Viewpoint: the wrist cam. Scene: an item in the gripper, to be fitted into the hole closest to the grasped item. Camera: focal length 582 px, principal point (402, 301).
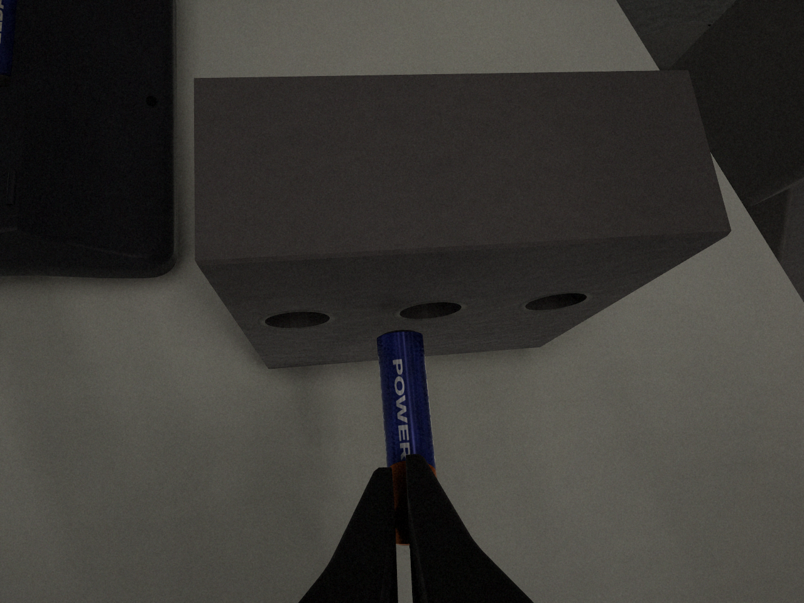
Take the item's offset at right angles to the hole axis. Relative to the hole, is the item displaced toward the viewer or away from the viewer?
Toward the viewer
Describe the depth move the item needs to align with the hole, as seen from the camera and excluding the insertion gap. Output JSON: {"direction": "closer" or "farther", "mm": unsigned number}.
{"direction": "farther", "mm": 7.4}
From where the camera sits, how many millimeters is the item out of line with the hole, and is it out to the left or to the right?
7.7 mm, to the left
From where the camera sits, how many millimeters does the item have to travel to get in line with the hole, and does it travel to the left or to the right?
7.7 mm, to the right
